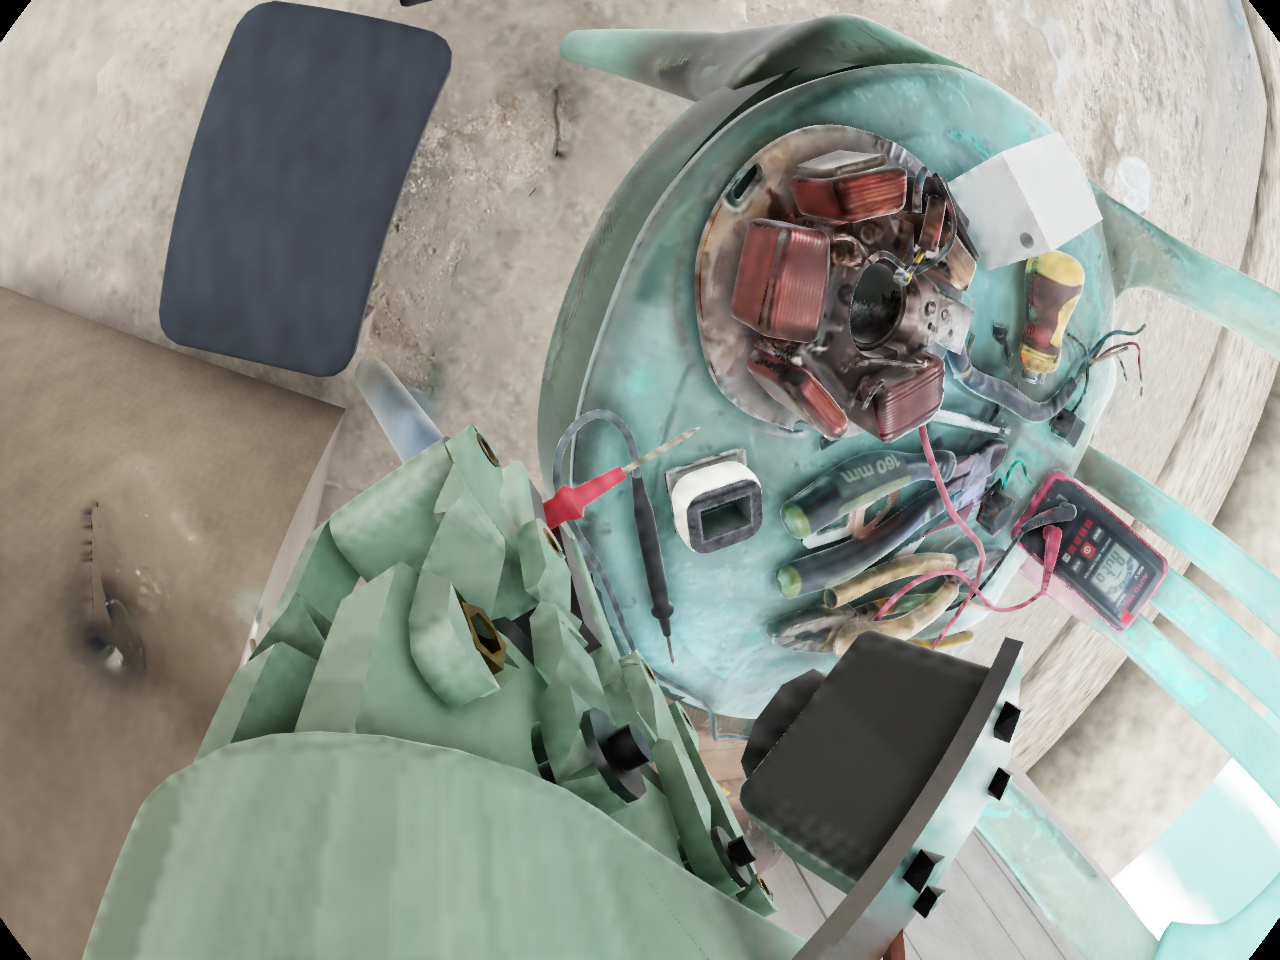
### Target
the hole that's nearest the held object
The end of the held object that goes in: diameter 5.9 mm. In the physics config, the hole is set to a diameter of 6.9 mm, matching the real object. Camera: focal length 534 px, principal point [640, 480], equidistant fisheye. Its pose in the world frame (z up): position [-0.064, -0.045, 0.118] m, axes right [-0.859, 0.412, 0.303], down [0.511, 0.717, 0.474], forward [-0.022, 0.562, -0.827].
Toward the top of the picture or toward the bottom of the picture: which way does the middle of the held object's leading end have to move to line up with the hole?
down
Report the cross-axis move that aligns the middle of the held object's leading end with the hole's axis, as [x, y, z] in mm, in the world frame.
[0.0, 4.4, -4.8]
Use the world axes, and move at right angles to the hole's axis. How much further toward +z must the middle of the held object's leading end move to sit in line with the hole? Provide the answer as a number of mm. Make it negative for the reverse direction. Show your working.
Move toward the bottom of the picture ≈ 1.1 mm, along [0.00, 0.84, 0.54]
Move further from the camera ≈ 6.4 mm, along [0.00, 0.54, -0.84]
z: 1.1 × 0.54 + 6.4 × -0.84 = -4.8 mm
Final answer: -4.8
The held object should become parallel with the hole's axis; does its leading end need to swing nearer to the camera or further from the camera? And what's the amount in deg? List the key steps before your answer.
If it were straight, the held object would be seen about 80° from end-on
It's seen about 82° from end-on
Its rear end leans 82 - 80 = 2° further from the camera, so its leading end points nearer to the camera
Final answer: 2 deg further
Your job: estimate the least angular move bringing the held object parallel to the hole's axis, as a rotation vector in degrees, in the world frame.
[0, -1, 0]
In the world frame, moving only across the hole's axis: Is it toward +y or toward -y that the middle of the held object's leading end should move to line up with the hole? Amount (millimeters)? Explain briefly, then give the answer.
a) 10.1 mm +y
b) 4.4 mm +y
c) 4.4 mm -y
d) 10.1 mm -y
Move toward the bottom of the picture ≈ 1.1 mm, along [0.00, 0.84, 0.54]
Move further from the camera ≈ 6.4 mm, along [0.00, 0.54, -0.84]
y: 1.1 × 0.84 + 6.4 × 0.54 = 4.4 mm
Final answer: b
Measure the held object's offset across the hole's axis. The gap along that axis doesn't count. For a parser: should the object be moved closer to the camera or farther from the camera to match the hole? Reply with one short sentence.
It should be moved farther from the camera.
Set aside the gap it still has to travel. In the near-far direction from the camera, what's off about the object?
It's too near the camera.
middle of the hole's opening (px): [1026, 240]
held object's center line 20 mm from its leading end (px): [636, 464]
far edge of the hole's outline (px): [1021, 243]
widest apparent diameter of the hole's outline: 18 px
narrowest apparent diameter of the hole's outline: 12 px
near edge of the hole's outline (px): [1032, 237]
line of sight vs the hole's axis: 40 deg
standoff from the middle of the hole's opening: 152.7 mm
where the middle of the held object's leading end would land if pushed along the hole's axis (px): [1035, 232]
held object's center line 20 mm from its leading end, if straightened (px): [636, 464]
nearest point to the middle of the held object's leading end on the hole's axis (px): [699, 432]
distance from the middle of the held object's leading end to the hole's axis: 6.5 mm
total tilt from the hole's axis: 1 deg
